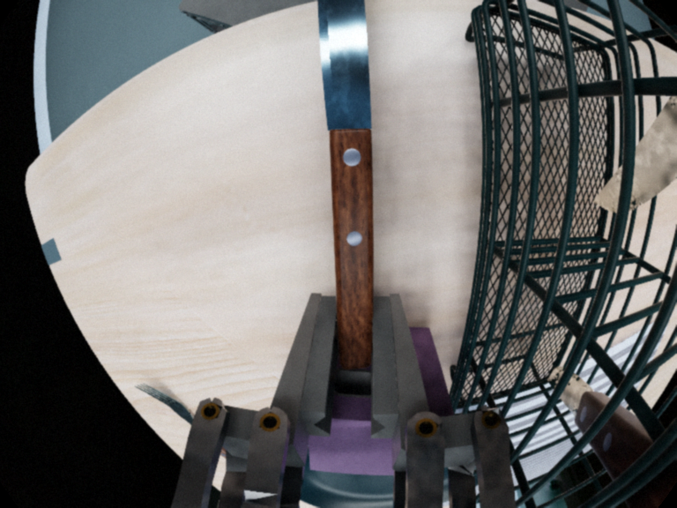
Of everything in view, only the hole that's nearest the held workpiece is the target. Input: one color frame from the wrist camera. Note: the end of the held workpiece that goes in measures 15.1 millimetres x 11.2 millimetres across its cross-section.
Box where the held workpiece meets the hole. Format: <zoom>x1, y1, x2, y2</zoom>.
<zoom>240, 250, 400, 410</zoom>
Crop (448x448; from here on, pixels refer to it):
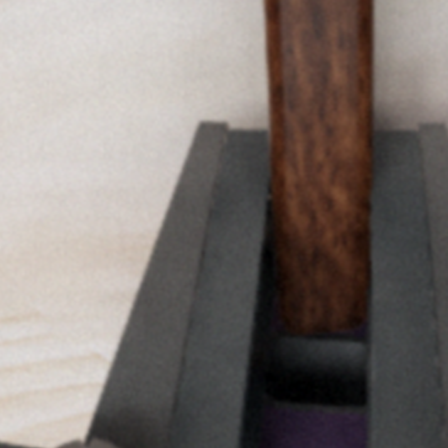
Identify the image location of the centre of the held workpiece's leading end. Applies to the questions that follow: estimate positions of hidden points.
(322, 319)
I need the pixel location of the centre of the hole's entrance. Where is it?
(321, 371)
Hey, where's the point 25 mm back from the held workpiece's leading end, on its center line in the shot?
(321, 199)
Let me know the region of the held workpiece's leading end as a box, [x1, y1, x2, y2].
[281, 300, 364, 340]
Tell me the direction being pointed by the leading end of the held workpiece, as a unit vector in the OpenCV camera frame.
[0.04, 0.93, 0.37]
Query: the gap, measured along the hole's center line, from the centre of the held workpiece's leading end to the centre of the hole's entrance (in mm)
1
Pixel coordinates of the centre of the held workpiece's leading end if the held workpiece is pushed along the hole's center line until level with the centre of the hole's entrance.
(321, 324)
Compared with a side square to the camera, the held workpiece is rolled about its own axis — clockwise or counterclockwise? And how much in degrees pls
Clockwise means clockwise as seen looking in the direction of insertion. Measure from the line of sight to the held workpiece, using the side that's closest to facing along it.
5 degrees counterclockwise
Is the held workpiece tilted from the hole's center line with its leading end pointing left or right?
right
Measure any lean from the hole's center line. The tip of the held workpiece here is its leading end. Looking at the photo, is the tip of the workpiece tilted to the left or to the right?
To the right.
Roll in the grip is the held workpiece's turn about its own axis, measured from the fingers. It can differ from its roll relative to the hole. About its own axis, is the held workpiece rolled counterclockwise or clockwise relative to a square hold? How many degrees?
7 degrees counterclockwise
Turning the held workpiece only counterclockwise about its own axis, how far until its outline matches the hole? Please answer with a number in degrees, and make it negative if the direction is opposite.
-8
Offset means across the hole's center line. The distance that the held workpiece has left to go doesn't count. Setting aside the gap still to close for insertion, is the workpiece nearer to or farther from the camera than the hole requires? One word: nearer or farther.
farther
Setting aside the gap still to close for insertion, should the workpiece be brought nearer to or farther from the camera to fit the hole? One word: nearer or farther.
nearer
